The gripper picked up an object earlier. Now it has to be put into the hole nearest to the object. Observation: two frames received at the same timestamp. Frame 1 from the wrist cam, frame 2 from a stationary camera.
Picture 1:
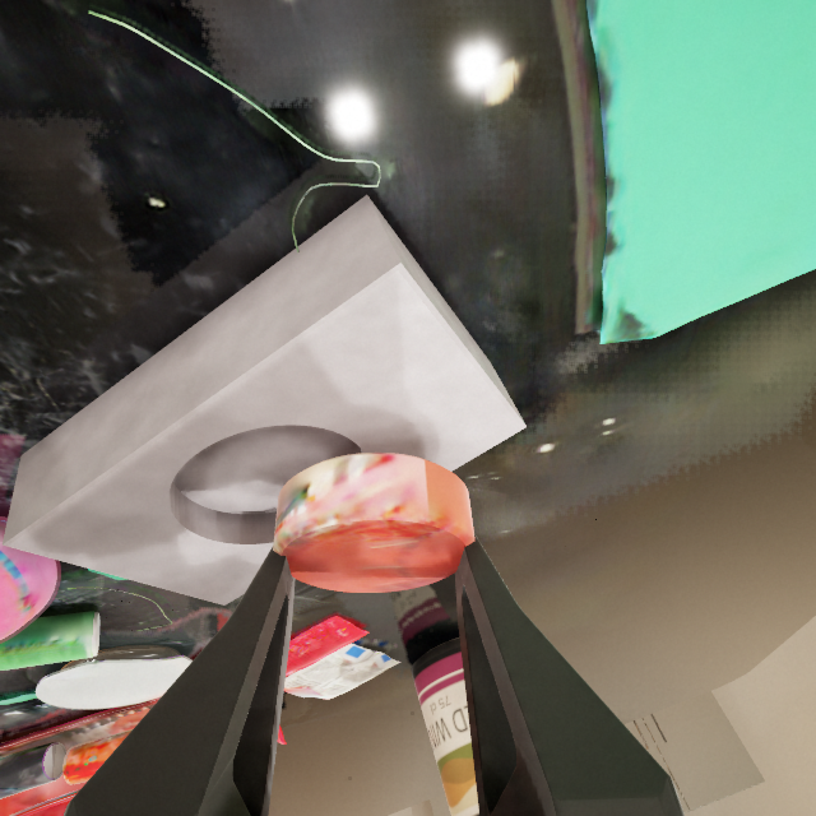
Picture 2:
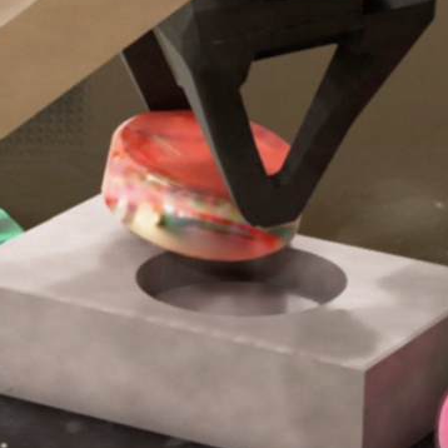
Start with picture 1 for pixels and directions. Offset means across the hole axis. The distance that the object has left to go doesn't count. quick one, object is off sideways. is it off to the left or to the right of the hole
to the right

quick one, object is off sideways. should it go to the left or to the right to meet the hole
to the left

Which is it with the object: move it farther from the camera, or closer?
Move it closer to the camera, 2 mm.

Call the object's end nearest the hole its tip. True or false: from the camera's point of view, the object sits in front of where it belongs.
False

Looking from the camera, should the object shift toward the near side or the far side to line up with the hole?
Near side

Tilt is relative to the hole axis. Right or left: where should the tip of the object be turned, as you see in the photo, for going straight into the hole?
left

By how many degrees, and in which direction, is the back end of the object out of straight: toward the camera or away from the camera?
4.5°, away from the camera

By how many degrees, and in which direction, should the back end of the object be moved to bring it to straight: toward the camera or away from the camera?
4.5°, toward the camera

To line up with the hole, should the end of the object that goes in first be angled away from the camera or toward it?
away
